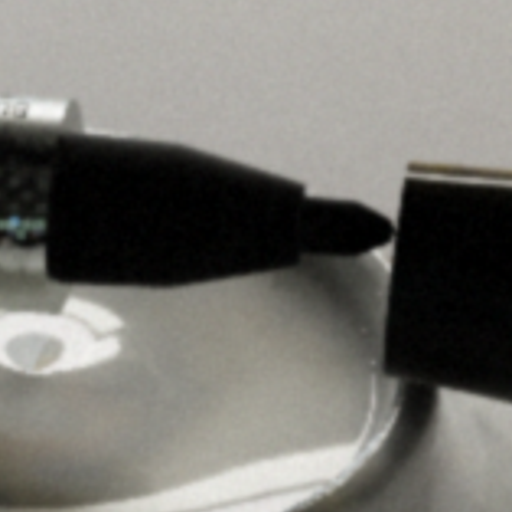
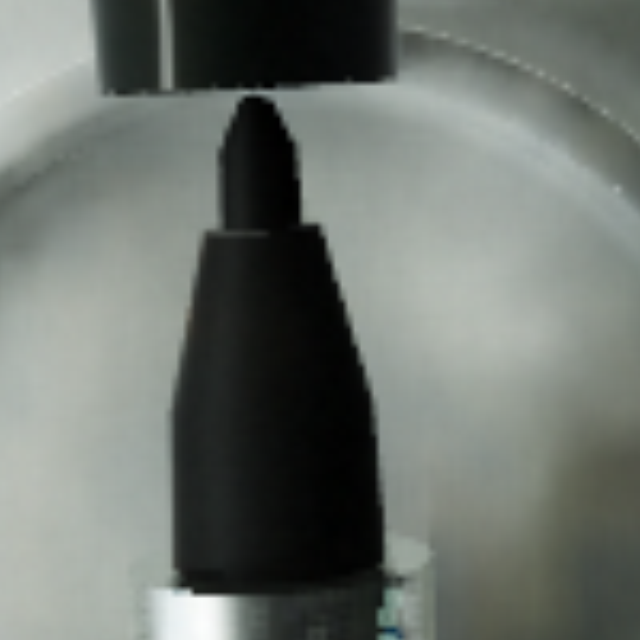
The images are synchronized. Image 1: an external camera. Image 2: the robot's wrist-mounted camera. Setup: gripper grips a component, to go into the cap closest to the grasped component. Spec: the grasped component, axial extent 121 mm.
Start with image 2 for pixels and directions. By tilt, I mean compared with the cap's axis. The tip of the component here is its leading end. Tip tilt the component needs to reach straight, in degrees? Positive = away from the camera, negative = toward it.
+3°
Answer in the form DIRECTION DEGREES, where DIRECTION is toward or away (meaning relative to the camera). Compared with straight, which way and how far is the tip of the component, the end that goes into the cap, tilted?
toward 3
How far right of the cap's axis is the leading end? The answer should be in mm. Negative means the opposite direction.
0
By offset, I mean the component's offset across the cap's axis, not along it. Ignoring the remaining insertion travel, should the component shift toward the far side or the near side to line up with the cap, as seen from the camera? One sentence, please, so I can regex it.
It should shift toward the far side.
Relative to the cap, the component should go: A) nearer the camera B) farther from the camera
B
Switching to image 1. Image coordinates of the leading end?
x=395, y=231
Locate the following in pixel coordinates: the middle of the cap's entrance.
x=396, y=269
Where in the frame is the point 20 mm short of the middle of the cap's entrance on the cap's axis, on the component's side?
x=121, y=236
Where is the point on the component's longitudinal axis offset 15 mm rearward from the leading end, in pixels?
x=187, y=216
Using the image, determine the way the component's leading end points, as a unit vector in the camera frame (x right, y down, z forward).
[0.99, 0.07, -0.10]
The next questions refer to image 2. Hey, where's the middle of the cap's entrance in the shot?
x=248, y=88
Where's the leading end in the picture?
x=254, y=93
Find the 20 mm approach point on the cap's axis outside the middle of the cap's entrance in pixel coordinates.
x=269, y=475
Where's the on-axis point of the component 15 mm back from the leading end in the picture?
x=270, y=389
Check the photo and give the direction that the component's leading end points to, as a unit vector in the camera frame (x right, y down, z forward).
[-0.05, -1.00, -0.08]
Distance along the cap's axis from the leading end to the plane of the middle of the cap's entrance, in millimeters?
0 mm
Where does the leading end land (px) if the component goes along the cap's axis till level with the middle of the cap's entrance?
x=254, y=87
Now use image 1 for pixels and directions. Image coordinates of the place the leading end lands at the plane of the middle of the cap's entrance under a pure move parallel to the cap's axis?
x=399, y=232
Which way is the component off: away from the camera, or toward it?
toward
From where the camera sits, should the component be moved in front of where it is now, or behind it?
behind
